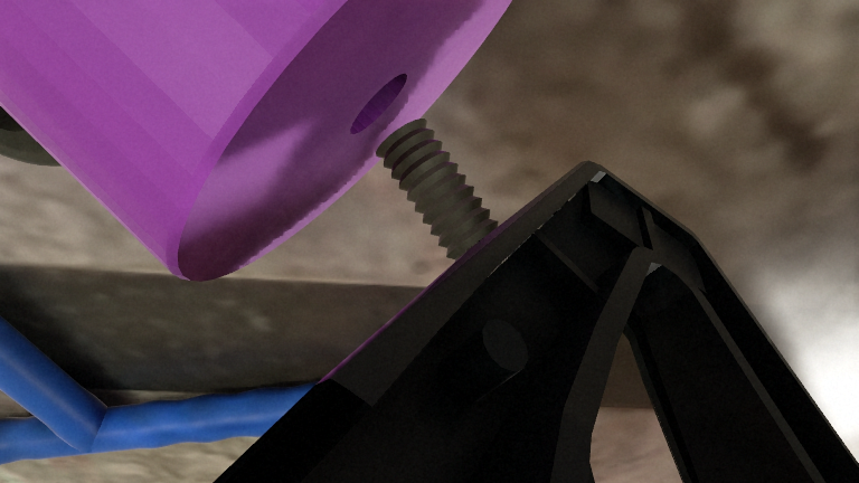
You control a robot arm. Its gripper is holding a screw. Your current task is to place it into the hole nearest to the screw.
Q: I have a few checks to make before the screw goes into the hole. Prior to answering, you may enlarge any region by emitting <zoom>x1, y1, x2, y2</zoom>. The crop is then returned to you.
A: <zoom>290, 40, 540, 290</zoom>
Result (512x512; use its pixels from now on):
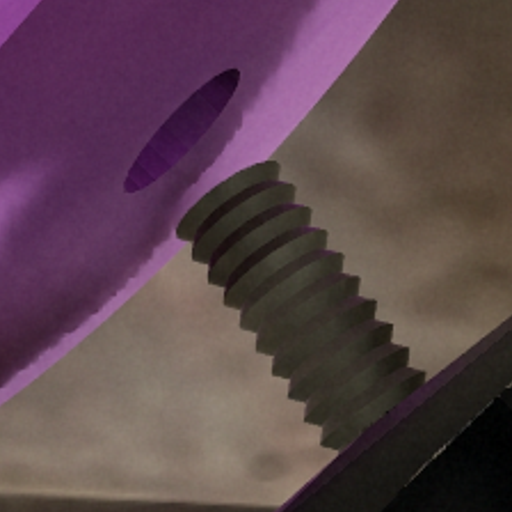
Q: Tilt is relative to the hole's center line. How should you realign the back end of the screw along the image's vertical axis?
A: Tilt it up
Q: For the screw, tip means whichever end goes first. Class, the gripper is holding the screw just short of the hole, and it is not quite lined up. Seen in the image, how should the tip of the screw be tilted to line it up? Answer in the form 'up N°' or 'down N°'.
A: down 10°
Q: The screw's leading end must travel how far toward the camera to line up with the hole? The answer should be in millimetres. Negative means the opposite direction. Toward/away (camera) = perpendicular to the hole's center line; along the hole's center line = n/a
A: 6.7
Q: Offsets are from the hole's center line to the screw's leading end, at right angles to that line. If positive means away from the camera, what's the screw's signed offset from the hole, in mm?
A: +6.7 mm
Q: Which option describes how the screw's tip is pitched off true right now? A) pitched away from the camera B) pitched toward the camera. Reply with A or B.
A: A
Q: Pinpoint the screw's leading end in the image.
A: (218, 187)
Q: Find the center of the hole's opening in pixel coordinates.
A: (182, 132)
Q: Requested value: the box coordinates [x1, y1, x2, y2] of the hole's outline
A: [124, 68, 239, 192]
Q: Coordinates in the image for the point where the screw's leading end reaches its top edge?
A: (269, 149)
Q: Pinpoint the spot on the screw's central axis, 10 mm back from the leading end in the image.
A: (341, 363)
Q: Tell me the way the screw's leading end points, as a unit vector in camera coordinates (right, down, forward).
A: [-0.56, -0.82, 0.13]
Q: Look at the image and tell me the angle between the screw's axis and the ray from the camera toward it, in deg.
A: 72 deg
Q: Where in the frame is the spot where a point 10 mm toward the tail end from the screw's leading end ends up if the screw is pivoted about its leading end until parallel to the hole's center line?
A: (374, 339)
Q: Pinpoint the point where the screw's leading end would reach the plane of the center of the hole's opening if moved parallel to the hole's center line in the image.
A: (196, 165)
